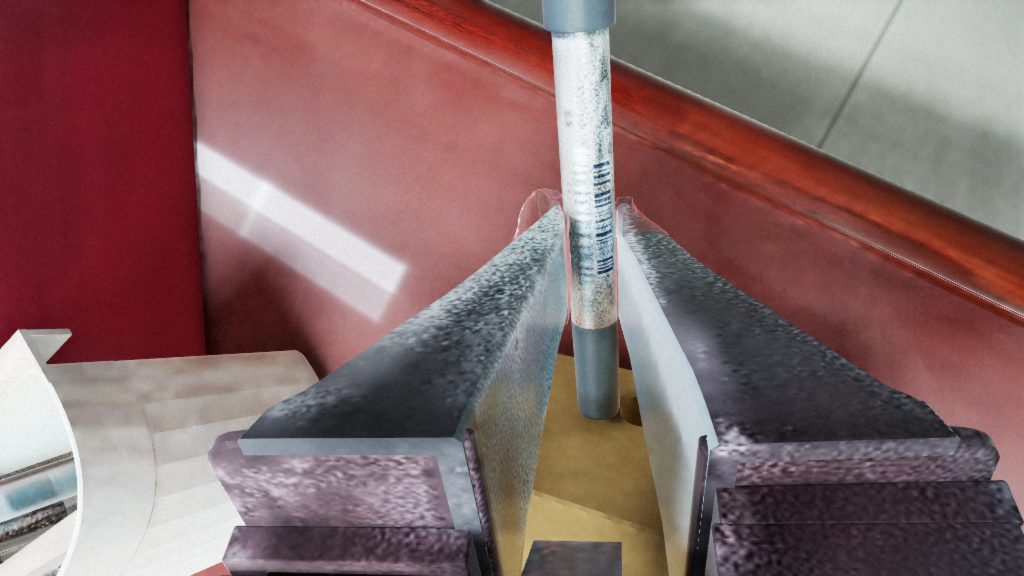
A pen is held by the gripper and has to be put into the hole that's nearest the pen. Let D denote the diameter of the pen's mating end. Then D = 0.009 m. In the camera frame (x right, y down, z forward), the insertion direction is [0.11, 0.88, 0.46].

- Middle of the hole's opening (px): [646, 410]
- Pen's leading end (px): [598, 409]
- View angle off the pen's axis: 53°
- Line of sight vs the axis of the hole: 53°
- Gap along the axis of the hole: 2.2 mm
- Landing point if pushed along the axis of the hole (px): [599, 417]
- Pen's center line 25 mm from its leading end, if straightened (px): [590, 305]
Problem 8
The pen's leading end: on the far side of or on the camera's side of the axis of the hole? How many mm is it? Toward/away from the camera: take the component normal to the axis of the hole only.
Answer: 1.9 mm to the camera's side
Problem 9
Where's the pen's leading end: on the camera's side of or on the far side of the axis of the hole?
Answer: Camera's side
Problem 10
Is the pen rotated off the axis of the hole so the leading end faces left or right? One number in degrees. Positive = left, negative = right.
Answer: 1
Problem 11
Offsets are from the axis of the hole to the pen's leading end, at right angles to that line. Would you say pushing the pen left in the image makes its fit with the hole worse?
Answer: Yes
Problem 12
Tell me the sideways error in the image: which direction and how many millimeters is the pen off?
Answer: Left, 9.8 mm
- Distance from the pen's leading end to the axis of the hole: 10.0 mm
